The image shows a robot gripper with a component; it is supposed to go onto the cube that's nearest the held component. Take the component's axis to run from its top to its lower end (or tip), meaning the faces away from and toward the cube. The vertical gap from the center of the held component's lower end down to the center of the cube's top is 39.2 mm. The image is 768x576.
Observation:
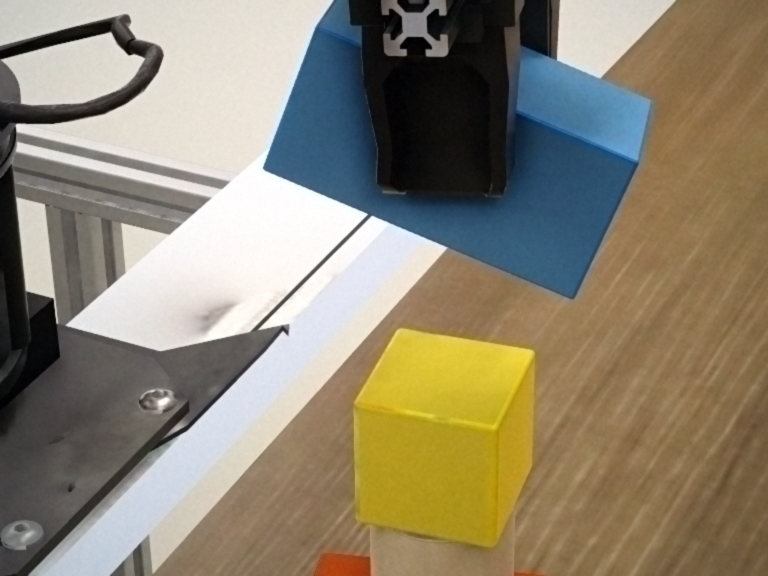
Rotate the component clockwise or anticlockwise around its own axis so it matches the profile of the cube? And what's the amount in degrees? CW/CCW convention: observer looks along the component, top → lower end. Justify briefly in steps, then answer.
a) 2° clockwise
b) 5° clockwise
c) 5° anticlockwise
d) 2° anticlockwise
Across its lower end, its midline runs from [281, 138] to [583, 266]
Matched to the cube, that would run from [285, 133] to [580, 273]
So it's rolled about 5° anticlockwise
Answer: b
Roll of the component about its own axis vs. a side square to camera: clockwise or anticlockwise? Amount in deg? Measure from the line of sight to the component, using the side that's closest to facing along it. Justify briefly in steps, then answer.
Across its lower end, its midline runs from [281, 138] to [583, 266]
Square to the camera, that would run from [281, 139] to [583, 265]
So it's rolled about 0°
Answer: 0°
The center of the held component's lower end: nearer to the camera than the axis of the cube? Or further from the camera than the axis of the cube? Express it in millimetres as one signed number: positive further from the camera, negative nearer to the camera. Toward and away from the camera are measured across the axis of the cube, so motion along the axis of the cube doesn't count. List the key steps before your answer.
Lower end at [432, 202], cube at [446, 375]
Gap along the axis ≈ 39.2 mm
Pushed straight on, it lands at [432, 377]
Its miss has a component of 1.5 px nearer to the camera
Scale that way ≈ 2.84 px/mm
Offset = 1.5 / 2.84 = 0.5 mm
Answer: -0.5
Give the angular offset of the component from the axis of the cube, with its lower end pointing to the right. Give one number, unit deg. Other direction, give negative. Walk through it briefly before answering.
Lower end at [432, 202]
10 mm back along its center line: [451, 157]
If it were straight, that would be at [432, 155]
The difference has a component of 18.9 px to the right
At about 5.44 px/mm, that's 18.9 / 5.44 = 3.5 mm
Its top leans asin(3.5 / 10) = 20° that way, so its lower end points to the left
Answer: -20
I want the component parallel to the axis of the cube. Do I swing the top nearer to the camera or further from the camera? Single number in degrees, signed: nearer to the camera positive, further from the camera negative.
1
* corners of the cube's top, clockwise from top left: [396, 325], [538, 348], [500, 430], [350, 404]
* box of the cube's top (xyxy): [350, 325, 538, 430]
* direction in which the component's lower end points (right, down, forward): [-0.34, 0.81, 0.48]
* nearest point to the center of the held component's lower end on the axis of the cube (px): [446, 201]
